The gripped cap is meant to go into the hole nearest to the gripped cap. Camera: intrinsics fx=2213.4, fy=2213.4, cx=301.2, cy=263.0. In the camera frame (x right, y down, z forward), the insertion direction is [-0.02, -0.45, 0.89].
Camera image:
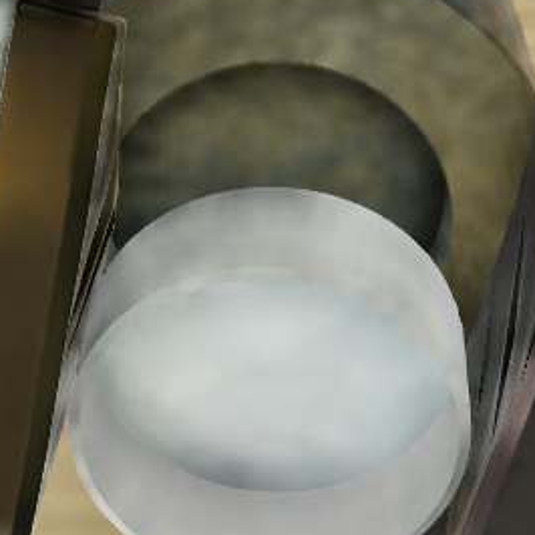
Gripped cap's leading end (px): (274, 340)
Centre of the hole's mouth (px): (274, 227)
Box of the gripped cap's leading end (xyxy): [86, 179, 461, 486]
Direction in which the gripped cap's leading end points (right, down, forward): [0.02, -0.55, 0.83]
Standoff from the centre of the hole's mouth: 19 mm
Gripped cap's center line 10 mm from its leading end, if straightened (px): (275, 409)
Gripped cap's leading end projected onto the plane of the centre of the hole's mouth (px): (273, 230)

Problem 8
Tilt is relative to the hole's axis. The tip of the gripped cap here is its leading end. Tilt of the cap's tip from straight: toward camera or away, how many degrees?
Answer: Toward, 7°

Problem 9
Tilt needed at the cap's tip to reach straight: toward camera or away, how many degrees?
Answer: Away, 7°
